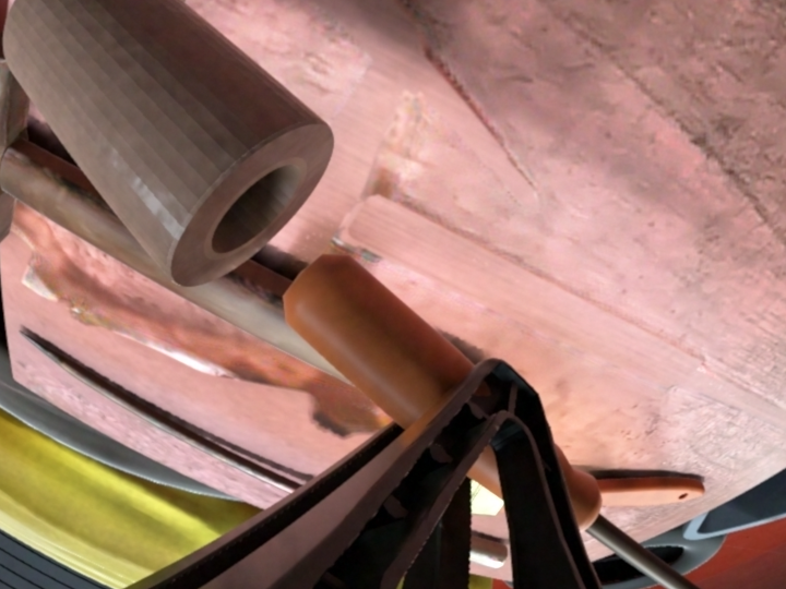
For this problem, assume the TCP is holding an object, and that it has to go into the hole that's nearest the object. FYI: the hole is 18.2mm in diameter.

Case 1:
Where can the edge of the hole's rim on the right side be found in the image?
(299, 168)

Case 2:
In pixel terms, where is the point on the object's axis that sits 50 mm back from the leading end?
(499, 445)

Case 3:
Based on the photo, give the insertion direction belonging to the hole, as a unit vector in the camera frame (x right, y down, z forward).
[-0.70, -0.66, 0.28]

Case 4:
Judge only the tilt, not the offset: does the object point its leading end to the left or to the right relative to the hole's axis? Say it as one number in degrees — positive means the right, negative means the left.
-2

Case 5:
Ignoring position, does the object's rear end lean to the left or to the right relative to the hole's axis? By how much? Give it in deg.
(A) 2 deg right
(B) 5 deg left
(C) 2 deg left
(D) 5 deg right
A

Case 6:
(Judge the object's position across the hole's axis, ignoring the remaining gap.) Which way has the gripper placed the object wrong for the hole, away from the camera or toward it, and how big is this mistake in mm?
Away from the camera, 12.5 mm.

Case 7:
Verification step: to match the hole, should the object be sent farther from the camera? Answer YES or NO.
NO

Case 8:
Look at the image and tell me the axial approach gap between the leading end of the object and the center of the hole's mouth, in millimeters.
9.0 mm

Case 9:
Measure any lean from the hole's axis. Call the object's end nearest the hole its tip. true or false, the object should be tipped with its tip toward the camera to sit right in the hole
false

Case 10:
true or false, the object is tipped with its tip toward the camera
true

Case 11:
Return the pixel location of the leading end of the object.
(300, 272)

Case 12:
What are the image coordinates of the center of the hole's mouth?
(257, 210)

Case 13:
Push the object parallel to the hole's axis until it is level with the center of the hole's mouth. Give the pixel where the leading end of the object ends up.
(264, 237)

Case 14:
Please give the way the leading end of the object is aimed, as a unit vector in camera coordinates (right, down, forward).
[-0.74, -0.67, 0.06]
